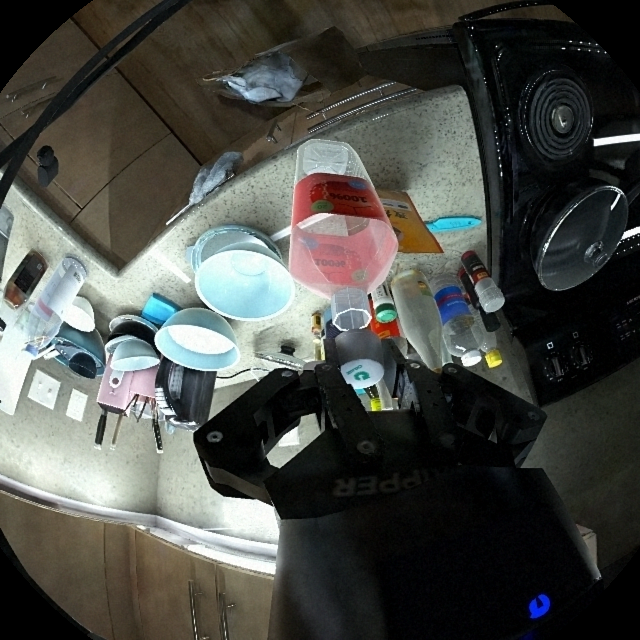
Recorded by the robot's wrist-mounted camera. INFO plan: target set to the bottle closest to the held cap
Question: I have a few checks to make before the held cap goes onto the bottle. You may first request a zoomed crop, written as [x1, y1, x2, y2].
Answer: [280, 290, 390, 400]
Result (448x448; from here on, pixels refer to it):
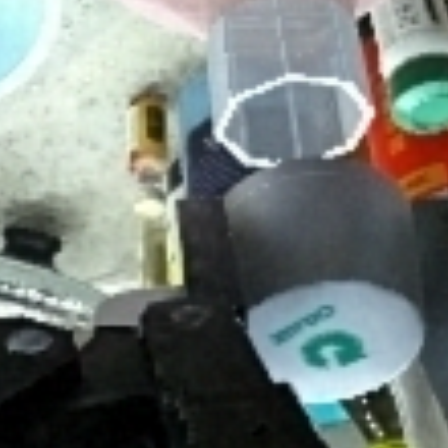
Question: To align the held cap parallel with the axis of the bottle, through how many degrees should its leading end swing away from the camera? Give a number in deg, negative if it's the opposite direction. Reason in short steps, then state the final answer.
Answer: If it were straight, the held cap would be seen about 60° from end-on
It's seen about 47° from end-on
Its back end leans 60 - 47 = 13° closer to the camera, so its leading end points farther from the camera
Final answer: -13
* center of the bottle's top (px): (294, 123)
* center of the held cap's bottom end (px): (310, 230)
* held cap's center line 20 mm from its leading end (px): (324, 328)
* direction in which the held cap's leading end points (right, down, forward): [-0.01, -0.65, 0.76]
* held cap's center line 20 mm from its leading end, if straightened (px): (326, 344)
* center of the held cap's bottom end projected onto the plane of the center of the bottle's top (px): (295, 124)
